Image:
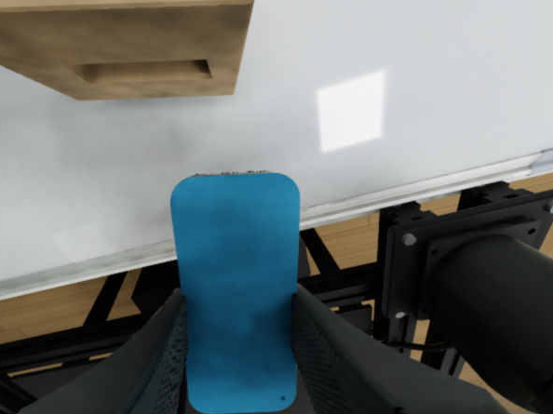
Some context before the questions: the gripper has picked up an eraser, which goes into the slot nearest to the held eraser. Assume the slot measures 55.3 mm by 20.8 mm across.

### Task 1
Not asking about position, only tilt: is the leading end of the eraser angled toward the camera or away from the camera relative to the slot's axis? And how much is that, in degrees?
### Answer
Toward, 1 degree
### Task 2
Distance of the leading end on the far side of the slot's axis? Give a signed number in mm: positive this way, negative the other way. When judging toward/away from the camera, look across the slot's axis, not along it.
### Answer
-15.0
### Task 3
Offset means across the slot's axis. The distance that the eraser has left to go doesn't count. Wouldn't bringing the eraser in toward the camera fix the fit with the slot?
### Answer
No
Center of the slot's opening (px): (143, 72)
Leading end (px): (233, 171)
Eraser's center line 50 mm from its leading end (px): (237, 286)
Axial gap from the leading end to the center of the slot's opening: 41.0 mm
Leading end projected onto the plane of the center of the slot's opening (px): (229, 57)
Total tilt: 1 degree
